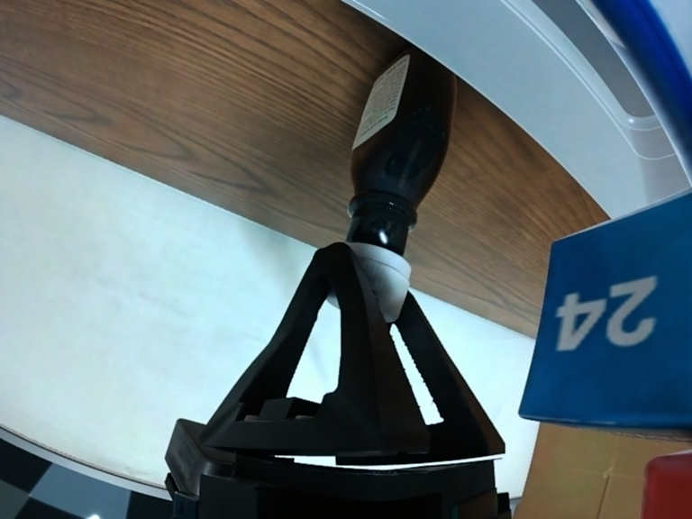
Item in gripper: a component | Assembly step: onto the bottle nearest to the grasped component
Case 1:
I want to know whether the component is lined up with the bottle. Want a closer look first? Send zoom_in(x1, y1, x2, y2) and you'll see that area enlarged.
zoom_in(310, 210, 420, 320)
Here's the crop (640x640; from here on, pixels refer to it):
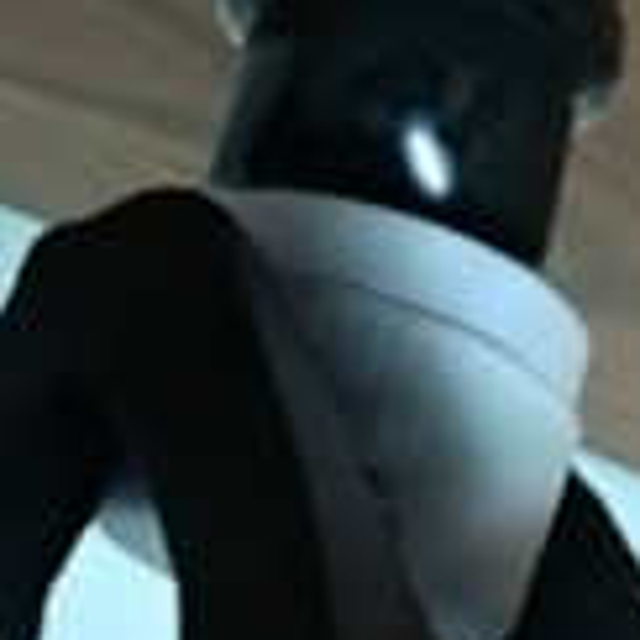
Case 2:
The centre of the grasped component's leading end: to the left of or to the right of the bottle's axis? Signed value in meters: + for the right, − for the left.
0.0016
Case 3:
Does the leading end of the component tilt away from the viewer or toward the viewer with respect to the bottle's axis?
Away
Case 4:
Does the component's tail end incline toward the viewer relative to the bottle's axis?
Yes
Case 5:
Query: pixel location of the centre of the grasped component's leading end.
[383, 290]
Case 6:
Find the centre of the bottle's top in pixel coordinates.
[371, 238]
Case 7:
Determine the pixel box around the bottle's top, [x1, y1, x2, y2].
[202, 159, 542, 307]
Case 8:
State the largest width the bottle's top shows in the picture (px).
350
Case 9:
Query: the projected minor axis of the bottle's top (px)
123
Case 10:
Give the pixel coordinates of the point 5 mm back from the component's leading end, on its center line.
[362, 357]
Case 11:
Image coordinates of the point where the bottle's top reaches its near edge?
[386, 172]
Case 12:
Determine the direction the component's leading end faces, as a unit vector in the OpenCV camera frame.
[0.31, -0.89, 0.33]
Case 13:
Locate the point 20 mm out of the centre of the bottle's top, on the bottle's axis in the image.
[302, 517]
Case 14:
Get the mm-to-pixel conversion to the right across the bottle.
14.6
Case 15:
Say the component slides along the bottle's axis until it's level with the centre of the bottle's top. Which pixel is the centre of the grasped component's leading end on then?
[394, 242]
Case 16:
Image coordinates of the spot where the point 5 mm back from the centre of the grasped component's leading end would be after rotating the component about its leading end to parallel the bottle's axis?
[366, 359]
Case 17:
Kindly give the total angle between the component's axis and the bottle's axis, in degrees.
4
